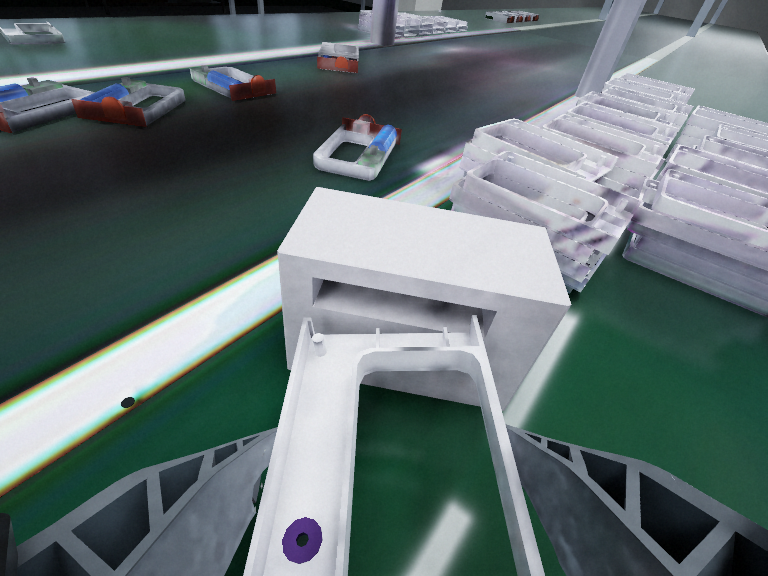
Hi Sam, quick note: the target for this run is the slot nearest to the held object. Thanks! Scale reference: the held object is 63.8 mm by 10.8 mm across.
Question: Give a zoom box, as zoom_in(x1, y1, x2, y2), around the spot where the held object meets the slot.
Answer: zoom_in(200, 136, 640, 576)
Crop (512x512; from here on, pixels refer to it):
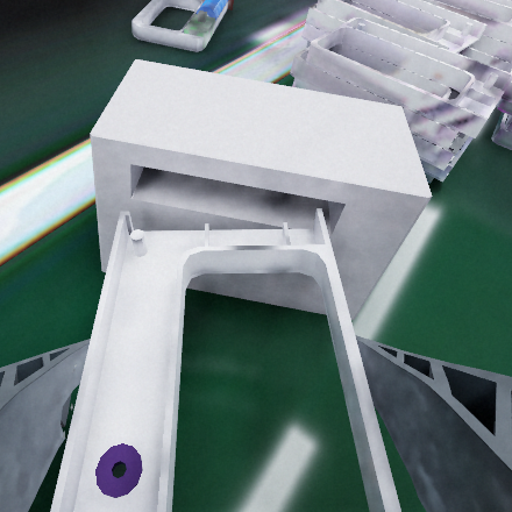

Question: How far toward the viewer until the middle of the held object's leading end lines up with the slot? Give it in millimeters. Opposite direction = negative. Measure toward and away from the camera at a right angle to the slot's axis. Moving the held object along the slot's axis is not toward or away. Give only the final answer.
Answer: 5.2

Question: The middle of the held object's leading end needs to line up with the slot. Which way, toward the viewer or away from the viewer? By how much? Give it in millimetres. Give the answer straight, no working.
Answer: Toward, 5.2 mm

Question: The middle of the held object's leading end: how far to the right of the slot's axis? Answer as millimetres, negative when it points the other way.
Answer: -3.1

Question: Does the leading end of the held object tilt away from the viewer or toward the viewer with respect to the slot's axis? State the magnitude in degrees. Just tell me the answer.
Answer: Away, 1°

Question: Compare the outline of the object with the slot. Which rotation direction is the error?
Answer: Counterclockwise

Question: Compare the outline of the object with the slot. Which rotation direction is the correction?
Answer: Clockwise
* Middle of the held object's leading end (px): [220, 221]
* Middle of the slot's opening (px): [233, 201]
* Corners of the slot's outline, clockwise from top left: [130, 164], [345, 203], [331, 236], [131, 198]
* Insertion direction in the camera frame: [0.14, -0.65, 0.75]
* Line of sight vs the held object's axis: 46°
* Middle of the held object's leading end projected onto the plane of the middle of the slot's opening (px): [222, 210]
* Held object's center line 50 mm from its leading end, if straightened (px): [193, 372]
